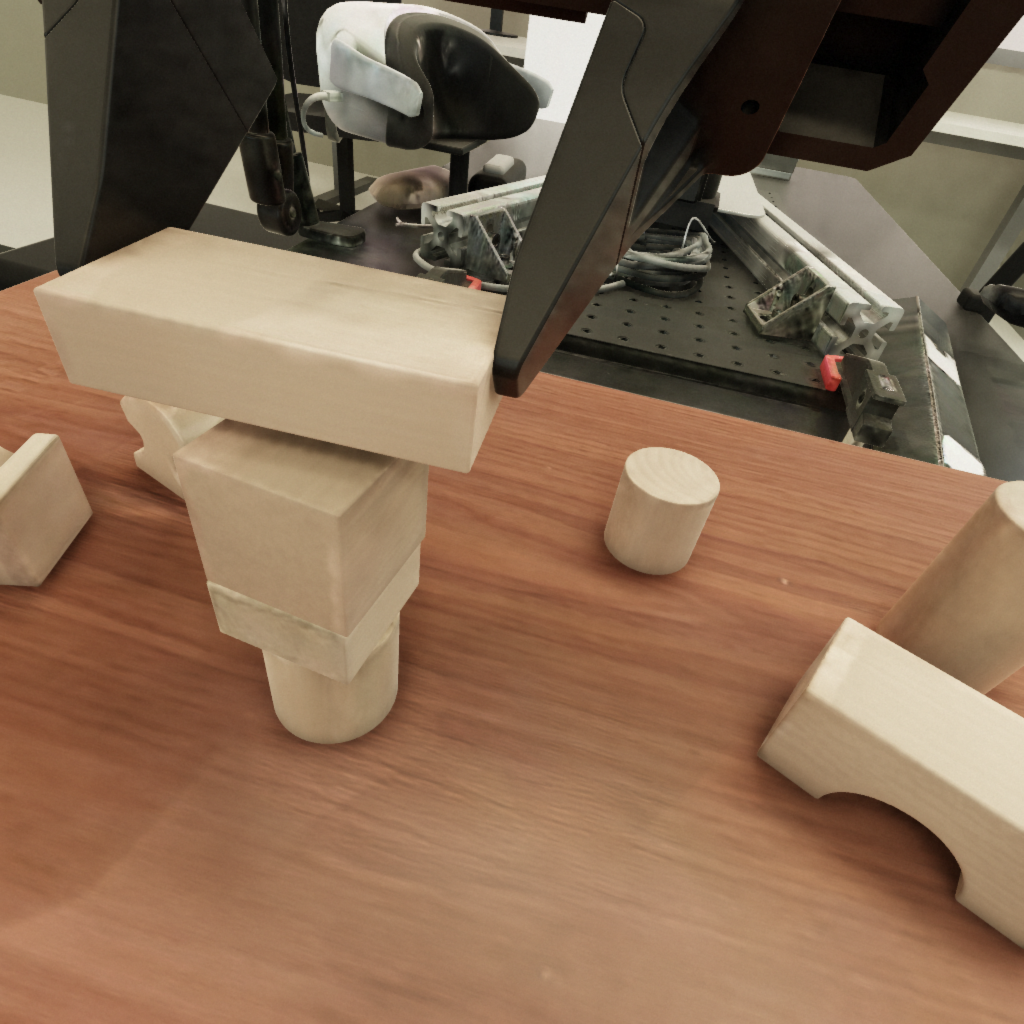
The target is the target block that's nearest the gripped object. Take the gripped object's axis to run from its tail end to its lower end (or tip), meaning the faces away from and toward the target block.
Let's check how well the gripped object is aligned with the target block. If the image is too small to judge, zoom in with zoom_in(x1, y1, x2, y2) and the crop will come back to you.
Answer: zoom_in(10, 110, 620, 720)
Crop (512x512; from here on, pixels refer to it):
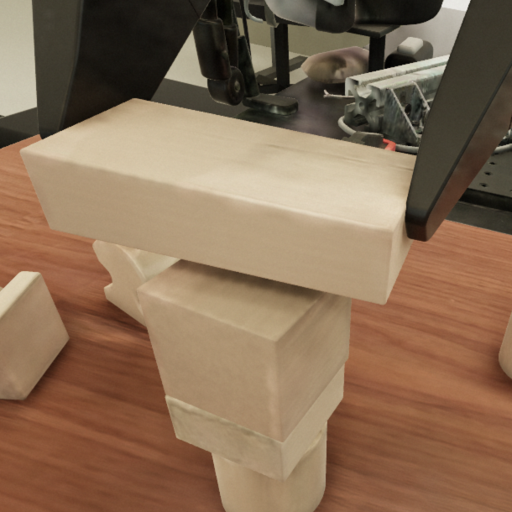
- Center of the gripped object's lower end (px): (251, 227)
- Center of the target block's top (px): (253, 273)
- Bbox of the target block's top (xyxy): [132, 221, 356, 341]
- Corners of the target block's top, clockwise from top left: (132, 289), (233, 221), (356, 259), (280, 341)
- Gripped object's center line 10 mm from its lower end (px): (246, 177)
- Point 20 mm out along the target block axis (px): (243, 175)
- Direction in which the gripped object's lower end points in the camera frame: [-0.12, 0.74, 0.66]
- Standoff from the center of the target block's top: 8.4 mm
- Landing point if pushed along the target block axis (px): (255, 264)

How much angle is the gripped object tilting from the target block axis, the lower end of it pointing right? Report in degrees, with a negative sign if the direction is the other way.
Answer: 1

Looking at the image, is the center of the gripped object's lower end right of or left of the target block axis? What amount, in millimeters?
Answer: Right, 0.4 mm

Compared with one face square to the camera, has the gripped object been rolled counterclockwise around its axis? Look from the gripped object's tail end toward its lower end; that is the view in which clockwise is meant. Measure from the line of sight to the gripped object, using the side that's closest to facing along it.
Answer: No

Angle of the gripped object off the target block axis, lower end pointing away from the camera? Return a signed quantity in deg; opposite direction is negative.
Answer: 1

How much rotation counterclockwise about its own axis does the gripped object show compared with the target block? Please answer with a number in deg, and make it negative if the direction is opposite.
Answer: 8

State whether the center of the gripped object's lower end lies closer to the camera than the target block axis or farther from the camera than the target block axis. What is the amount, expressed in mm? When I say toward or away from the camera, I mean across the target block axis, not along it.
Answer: Farther, 3.0 mm
